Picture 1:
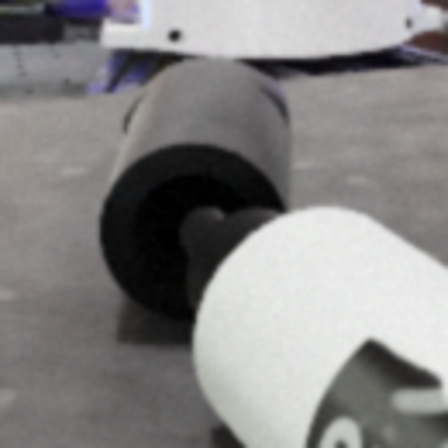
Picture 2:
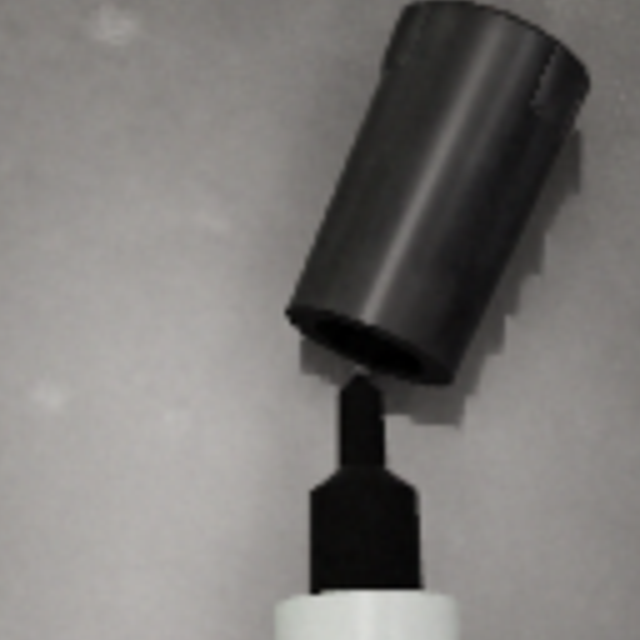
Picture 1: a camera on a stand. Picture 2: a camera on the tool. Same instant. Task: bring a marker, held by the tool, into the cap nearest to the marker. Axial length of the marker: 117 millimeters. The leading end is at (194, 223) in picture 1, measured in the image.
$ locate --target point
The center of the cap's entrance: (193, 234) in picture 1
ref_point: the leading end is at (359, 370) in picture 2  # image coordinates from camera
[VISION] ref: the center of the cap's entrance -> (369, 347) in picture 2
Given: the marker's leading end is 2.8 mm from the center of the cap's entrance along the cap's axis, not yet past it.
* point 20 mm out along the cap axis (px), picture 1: (175, 341)
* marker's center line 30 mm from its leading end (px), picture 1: (380, 390)
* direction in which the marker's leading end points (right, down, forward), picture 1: [-0.37, -0.19, 0.91]
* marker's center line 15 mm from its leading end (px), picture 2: (364, 537)
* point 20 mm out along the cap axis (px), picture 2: (281, 549)
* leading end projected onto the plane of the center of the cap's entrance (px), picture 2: (371, 342)
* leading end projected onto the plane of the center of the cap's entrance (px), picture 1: (196, 211)
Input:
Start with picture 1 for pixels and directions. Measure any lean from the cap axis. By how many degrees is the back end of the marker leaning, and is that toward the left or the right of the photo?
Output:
24°, toward the right.
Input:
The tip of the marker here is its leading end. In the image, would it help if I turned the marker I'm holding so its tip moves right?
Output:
Yes
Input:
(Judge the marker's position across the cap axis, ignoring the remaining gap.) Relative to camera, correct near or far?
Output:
Far
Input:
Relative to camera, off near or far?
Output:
Near
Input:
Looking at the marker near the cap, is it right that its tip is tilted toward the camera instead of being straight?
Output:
No
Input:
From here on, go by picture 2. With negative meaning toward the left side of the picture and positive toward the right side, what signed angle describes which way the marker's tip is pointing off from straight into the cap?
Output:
-24°
